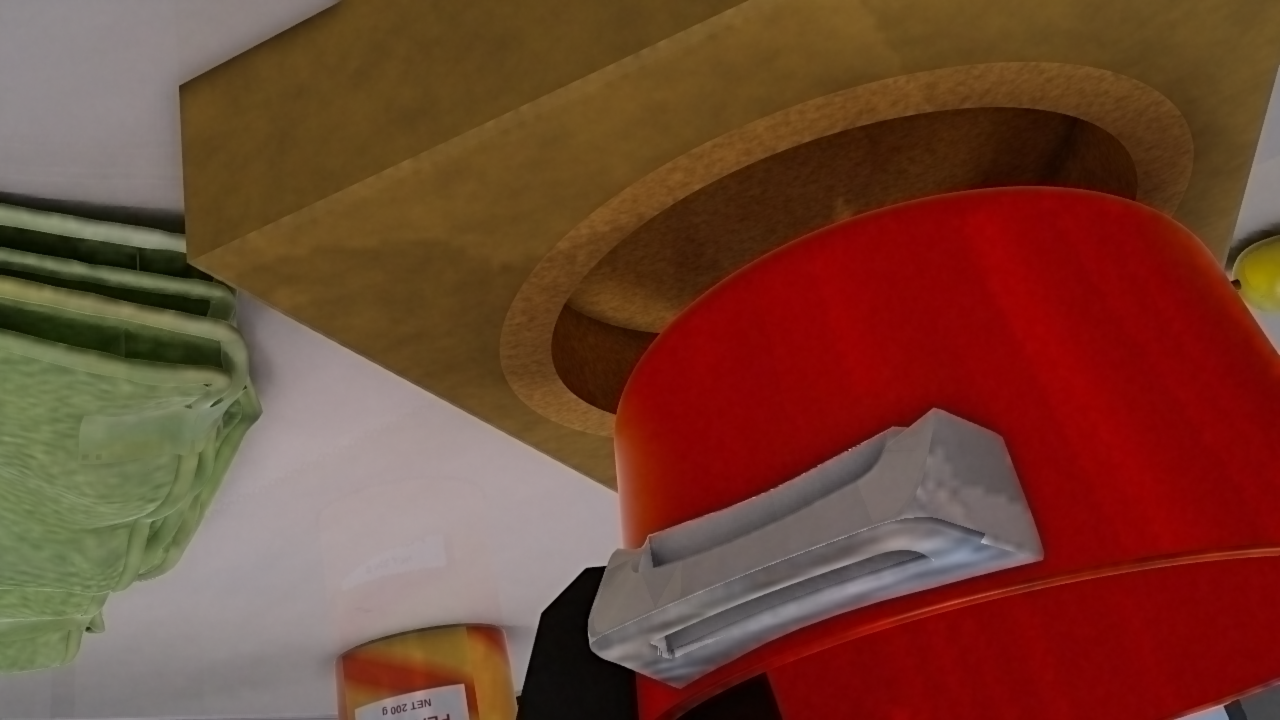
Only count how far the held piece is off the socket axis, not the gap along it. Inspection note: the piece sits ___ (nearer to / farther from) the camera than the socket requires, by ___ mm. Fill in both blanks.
Nearer to, 0.9 mm

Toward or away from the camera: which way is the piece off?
Toward the camera

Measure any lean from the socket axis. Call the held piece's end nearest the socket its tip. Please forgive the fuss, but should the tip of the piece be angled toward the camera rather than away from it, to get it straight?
Yes

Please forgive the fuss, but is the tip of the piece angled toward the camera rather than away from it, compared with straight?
No

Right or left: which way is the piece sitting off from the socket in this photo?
right

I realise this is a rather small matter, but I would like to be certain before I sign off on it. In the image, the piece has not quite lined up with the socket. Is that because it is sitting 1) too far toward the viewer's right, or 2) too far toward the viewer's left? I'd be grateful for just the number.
1

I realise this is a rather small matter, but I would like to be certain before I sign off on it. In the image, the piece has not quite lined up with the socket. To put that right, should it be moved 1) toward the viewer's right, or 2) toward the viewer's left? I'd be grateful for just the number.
2
